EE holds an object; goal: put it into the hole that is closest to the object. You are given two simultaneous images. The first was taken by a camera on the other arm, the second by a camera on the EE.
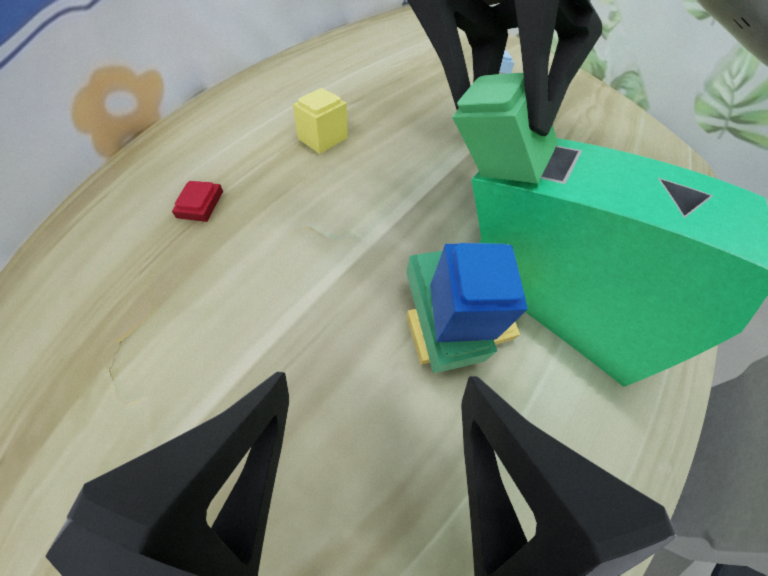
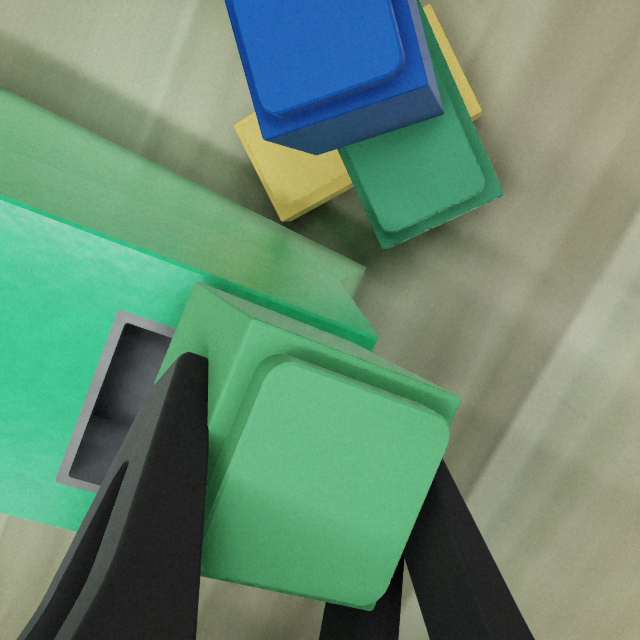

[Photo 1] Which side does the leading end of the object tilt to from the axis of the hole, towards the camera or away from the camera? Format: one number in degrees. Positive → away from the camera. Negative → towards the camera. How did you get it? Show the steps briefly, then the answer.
Leading end at [520, 160]
30 mm back along its center line: [501, 111]
If it were straight, that would be at [514, 105]
The difference has a component of 3.3 px towards the camera
At about 0.78 px/mm, that's 3.3 / 0.78 = 4.2 mm
Its rear end leans asin(4.2 / 30) = 8° that way, so its leading end points away from the camera
Answer: 8
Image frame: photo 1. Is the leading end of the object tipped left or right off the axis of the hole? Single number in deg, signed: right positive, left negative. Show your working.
Leading end at [520, 160]
30 mm back along its center line: [501, 111]
If it were straight, that would be at [514, 105]
The difference has a component of 12.6 px left
At about 2.14 px/mm, that's 12.6 / 2.14 = 5.9 mm
Its rear end leans asin(5.9 / 30) = 11° that way, so its leading end points right
Answer: 11
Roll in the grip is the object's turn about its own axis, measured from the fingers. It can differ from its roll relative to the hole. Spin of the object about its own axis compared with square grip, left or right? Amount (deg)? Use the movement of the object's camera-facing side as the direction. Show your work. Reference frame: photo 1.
Across its leading end, its midline runs from [494, 157] to [548, 162]
Square in the fingers, that would run from [493, 158] to [549, 162]
So it's rolled about 0°
Answer: 0°
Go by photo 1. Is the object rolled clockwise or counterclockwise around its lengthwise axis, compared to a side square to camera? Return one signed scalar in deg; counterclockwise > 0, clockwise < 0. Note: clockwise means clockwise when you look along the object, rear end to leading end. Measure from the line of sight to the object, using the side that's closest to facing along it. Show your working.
Across its leading end, its midline runs from [494, 157] to [548, 162]
Square to the camera, that would run from [491, 169] to [549, 151]
So it's rolled about 34° clockwise
Answer: -34
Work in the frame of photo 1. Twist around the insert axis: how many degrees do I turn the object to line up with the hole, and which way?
2°, counterclockwise
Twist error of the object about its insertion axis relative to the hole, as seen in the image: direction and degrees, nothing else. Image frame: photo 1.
clockwise 2°
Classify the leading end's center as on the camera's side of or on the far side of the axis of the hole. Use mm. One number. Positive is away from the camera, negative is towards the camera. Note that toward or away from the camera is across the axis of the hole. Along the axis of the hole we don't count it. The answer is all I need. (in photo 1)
-9.0
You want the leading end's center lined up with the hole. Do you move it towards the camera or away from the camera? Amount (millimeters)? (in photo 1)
Away, 9.0 mm
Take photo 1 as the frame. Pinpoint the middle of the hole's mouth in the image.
[542, 159]
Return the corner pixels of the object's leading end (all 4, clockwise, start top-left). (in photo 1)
[505, 139], [558, 143], [538, 184], [481, 177]
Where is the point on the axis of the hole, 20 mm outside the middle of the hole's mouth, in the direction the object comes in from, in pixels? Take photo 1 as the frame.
[539, 125]
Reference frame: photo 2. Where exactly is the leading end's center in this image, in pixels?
[243, 393]
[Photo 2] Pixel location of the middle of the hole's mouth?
[181, 428]
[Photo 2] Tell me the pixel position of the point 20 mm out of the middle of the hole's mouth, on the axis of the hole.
[176, 487]
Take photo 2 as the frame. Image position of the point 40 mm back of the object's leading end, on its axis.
[322, 482]
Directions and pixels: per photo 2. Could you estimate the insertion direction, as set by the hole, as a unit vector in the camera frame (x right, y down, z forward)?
[-0.16, -0.32, 0.94]
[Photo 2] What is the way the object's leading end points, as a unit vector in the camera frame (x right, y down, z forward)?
[-0.35, -0.17, 0.92]
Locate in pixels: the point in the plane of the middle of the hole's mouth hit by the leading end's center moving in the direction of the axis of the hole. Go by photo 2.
[242, 382]
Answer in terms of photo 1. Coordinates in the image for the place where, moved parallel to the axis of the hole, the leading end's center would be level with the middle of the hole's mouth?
[521, 168]
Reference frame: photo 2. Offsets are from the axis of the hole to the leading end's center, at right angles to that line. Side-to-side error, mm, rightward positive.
11.3 mm
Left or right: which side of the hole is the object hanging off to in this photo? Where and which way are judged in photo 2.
right
